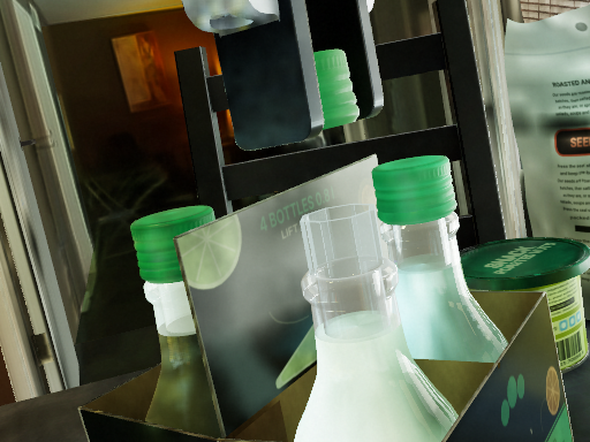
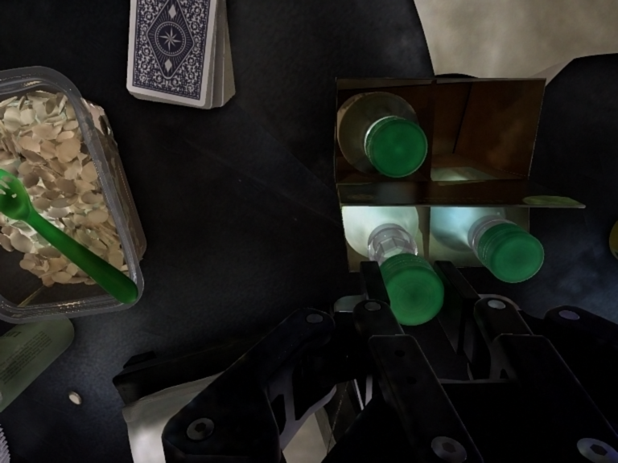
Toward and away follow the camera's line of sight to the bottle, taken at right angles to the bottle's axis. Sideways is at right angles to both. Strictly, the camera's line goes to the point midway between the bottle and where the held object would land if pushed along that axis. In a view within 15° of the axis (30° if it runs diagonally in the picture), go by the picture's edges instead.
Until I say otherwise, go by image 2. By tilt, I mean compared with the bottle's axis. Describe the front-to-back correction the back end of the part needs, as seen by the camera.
Leaning away from the camera
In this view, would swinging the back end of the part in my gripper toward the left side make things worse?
No
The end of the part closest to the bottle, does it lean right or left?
It leans left.
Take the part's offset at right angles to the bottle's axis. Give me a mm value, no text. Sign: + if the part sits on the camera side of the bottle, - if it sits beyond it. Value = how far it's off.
2.9
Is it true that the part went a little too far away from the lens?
No
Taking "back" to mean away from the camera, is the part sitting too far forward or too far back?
too far forward
